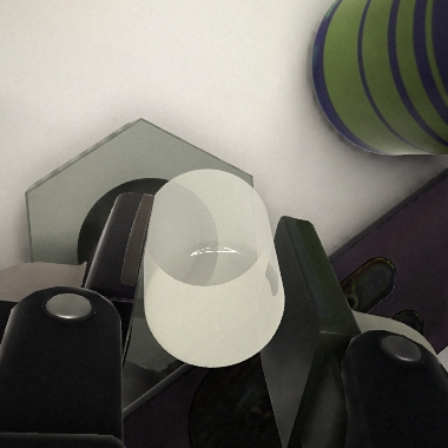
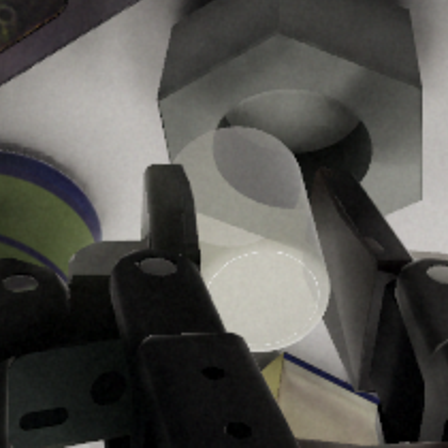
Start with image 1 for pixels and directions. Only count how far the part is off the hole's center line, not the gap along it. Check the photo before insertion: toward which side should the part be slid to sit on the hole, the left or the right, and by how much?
The left, 11.1 mm
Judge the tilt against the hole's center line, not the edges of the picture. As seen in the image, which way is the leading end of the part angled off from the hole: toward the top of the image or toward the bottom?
top
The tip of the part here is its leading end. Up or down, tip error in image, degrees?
Up 12.4°
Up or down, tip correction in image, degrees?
Down 12.4°
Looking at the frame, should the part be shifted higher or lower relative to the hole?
Lower
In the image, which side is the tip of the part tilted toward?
Right
